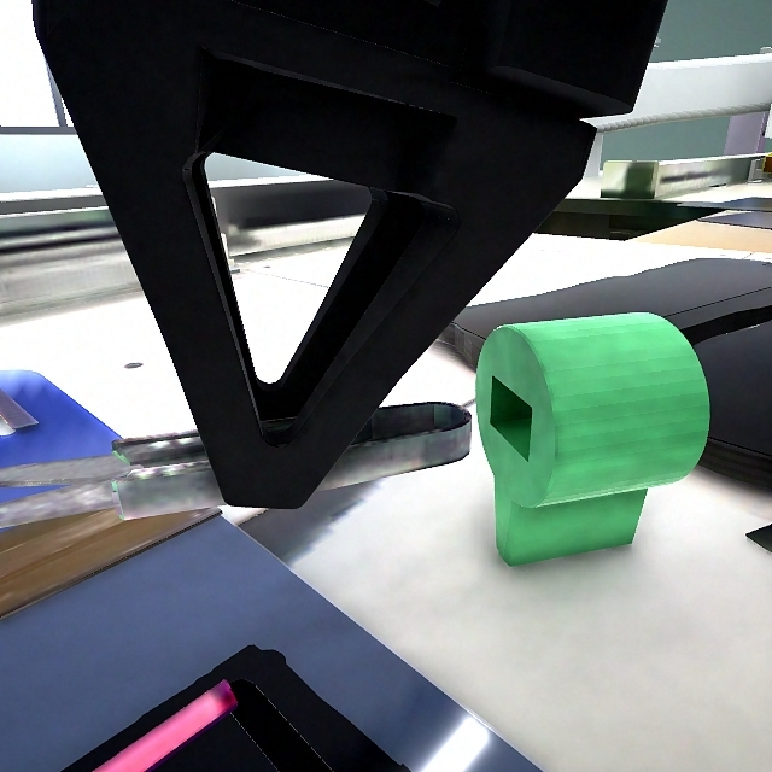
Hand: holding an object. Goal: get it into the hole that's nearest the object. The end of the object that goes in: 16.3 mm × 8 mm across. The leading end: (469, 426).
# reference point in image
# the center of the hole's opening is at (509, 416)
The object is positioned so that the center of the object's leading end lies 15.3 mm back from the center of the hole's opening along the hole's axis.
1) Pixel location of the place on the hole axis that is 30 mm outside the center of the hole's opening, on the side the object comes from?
(391, 431)
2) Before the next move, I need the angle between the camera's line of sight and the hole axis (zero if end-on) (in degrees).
66.0
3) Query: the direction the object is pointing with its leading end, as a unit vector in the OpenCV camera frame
[0.97, -0.12, 0.21]
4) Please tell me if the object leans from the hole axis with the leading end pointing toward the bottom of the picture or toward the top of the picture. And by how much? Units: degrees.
0.3 degrees up
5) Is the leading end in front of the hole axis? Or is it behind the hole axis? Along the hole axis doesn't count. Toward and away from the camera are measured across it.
in front
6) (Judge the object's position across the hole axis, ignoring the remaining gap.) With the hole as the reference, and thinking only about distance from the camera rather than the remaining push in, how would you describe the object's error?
Closer to the camera than the target
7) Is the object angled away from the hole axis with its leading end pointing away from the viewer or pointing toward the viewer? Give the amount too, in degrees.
0.1 degrees away
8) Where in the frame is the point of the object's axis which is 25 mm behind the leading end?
(357, 442)
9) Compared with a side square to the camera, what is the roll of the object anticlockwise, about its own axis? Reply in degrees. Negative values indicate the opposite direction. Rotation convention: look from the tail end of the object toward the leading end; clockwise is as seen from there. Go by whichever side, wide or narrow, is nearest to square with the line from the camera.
-27.2
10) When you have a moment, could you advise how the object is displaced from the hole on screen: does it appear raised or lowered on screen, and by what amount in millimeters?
Lowered, 1 mm
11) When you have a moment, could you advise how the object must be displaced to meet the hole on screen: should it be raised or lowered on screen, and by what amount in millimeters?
Raised, 1 mm
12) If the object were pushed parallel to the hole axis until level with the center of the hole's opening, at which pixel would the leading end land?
(533, 418)
